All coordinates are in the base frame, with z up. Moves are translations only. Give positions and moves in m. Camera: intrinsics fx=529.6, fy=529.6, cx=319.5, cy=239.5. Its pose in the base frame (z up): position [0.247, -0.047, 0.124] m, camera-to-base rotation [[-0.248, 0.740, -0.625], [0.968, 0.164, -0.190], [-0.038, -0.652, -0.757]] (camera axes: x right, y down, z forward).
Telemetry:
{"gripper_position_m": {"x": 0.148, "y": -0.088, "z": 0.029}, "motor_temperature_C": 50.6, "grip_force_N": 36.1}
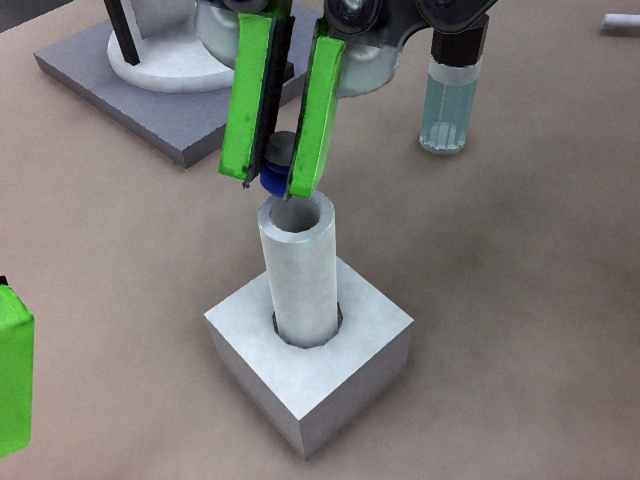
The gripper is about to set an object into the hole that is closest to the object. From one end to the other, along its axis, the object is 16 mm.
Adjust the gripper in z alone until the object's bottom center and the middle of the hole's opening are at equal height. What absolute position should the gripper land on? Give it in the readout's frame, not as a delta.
{"x": 0.148, "y": -0.088, "z": 0.027}
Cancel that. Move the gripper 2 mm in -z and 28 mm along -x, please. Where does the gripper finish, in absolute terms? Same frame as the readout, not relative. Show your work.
Now at {"x": 0.148, "y": -0.088, "z": 0.029}
Move by {"x": -0.028, "y": 0.000, "z": -0.002}
x: 0.148 - 0.028 = 0.120
y: -0.088 + 0.000 = -0.088
z: 0.029 - 0.002 = 0.027
Answer: {"x": 0.120, "y": -0.088, "z": 0.027}
